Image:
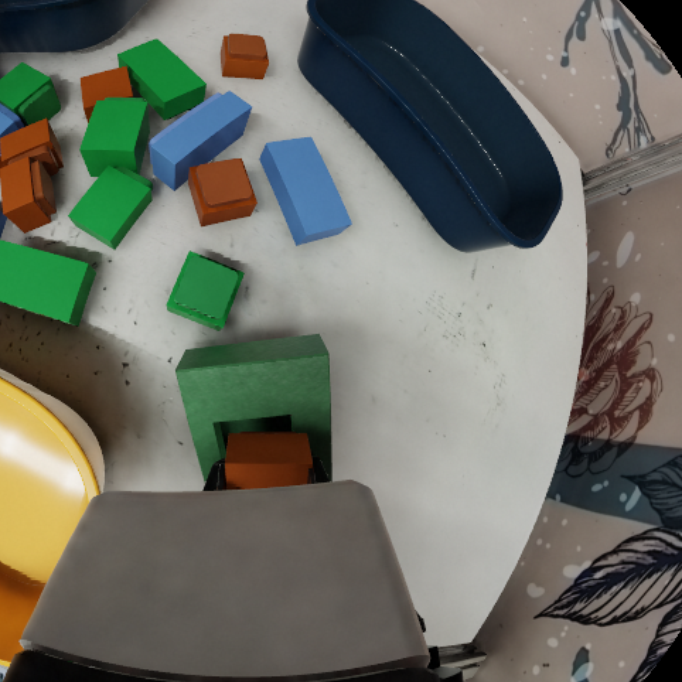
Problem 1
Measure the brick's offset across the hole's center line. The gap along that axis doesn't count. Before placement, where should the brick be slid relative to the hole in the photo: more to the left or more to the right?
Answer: It should be slid more to the left.

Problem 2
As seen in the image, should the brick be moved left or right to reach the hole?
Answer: Left

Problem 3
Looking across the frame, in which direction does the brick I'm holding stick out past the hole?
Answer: To the right.

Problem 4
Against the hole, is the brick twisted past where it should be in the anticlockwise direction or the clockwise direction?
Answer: clockwise

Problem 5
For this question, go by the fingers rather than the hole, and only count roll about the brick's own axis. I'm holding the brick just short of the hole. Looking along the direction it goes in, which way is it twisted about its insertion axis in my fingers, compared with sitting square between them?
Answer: Clockwise

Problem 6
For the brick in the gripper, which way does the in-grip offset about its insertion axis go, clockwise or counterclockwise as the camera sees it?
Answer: clockwise
